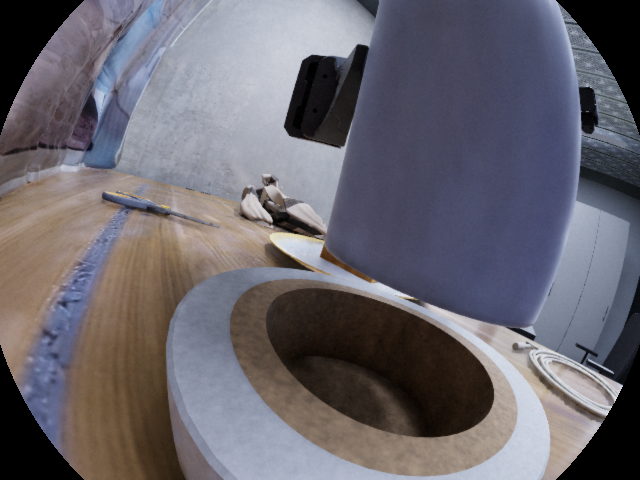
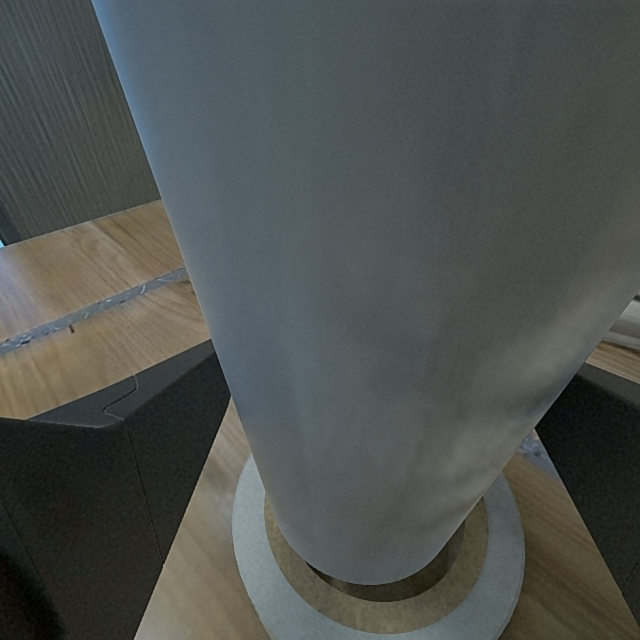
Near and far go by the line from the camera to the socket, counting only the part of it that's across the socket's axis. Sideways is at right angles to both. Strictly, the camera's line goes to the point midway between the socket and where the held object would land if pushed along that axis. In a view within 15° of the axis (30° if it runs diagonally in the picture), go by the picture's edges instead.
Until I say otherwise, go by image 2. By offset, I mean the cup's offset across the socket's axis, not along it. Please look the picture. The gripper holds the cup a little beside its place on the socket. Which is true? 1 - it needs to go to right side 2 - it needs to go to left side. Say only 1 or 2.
1

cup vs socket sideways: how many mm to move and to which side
5.5 mm, right

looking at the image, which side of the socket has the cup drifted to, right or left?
left

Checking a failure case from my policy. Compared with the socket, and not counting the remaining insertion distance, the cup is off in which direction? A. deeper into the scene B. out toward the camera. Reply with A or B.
B

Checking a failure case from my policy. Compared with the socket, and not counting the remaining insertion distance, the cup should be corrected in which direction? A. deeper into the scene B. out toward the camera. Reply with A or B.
A
